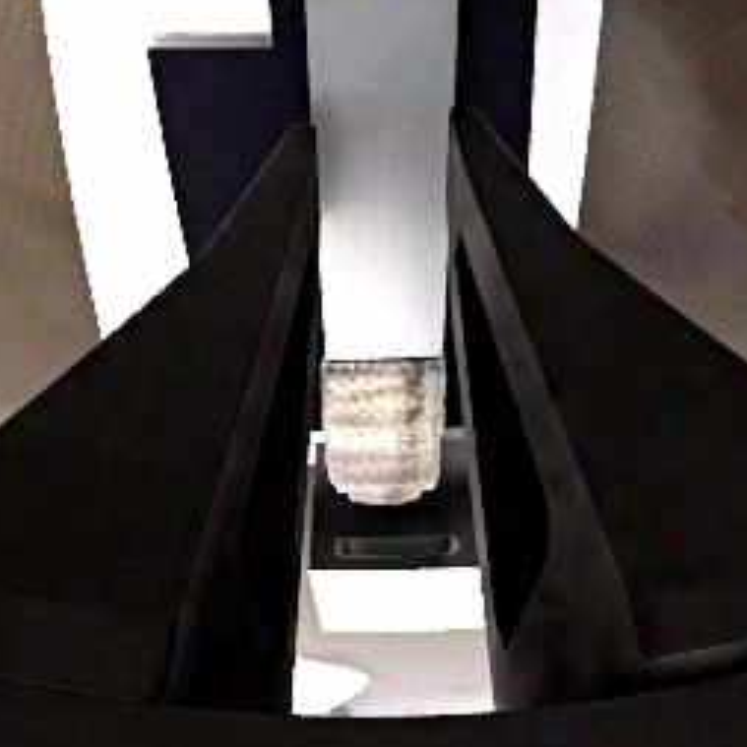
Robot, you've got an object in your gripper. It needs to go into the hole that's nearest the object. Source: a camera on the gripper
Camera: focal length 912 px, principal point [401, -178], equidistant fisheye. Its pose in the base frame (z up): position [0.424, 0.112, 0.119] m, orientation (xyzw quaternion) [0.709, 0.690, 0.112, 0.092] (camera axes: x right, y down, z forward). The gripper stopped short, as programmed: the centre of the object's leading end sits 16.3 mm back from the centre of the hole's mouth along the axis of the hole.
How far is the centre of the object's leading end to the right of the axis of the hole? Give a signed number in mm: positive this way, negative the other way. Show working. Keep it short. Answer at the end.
Leading end at [384, 500], hole at [396, 546]
Gap along the axis ≈ 16.3 mm
Pushed straight in, it lands at [387, 539]
Its miss has a component of 8.6 px left
Scale that way ≈ 5.26 px/mm
Offset = 8.6 / 5.26 = 1.6 mm
So: -1.6
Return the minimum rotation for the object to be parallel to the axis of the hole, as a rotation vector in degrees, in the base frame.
[0, 0, 2]
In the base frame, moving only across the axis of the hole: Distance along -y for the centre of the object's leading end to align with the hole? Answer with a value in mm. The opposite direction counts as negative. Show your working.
Move right ≈ 1.6 mm, along [0.00, 1.00, -0.03]
Move to the far side ≈ -1.8 mm, along [0.00, -0.03, -1.00]
y: 1.6 × 1.0 + -1.8 × -0.03 = 1.7 mm
So: -1.7
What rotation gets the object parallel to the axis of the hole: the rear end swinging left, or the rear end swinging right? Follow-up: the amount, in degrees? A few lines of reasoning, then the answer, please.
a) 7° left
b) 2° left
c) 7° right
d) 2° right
Leading end at [384, 500]
50 mm back along its center line: [382, 330]
If it were straight, that would be at [372, 330]
The difference has a component of 10.1 px right
At about 6.93 px/mm, that's 10.1 / 6.93 = 1.5 mm
Its rear end leans asin(1.5 / 50) = 2° that way, so its leading end points left
So: b
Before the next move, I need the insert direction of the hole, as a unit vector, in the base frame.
[1.00, 0.00, 0.00]
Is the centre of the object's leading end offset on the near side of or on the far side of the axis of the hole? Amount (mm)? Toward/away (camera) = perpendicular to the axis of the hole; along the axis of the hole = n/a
Far side, 1.8 mm
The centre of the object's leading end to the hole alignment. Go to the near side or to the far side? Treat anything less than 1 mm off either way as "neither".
Near side
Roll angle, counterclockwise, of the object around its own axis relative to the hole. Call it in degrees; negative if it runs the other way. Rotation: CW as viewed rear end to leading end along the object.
+2
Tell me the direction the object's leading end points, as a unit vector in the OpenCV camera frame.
[-0.01, 0.96, 0.29]
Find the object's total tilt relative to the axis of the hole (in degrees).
2°
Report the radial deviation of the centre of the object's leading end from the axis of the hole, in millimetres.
2.4 mm
